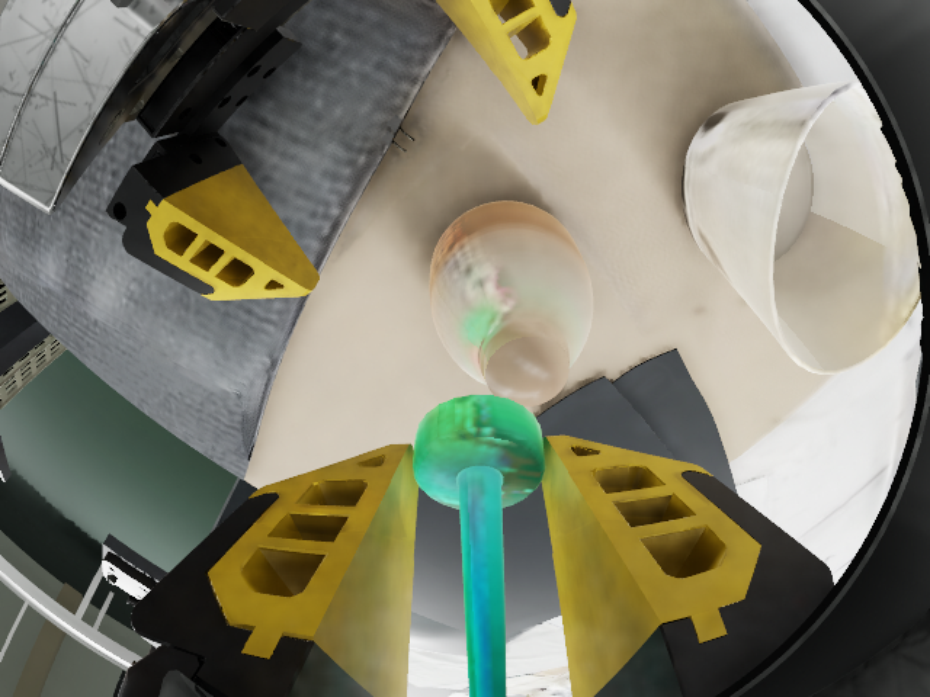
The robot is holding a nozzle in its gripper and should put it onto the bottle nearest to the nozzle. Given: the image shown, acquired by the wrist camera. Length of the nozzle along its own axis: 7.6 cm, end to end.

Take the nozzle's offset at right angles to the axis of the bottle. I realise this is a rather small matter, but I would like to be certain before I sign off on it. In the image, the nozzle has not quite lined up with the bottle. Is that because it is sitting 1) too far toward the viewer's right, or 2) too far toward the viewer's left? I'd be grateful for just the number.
2
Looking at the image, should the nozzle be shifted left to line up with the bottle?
No
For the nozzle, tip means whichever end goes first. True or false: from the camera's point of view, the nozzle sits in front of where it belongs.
False
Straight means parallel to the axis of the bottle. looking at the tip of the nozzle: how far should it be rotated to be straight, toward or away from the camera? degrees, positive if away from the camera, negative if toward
+4°
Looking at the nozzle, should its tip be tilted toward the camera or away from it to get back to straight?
away
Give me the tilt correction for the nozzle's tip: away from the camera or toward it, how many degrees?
Away from the camera, 4°
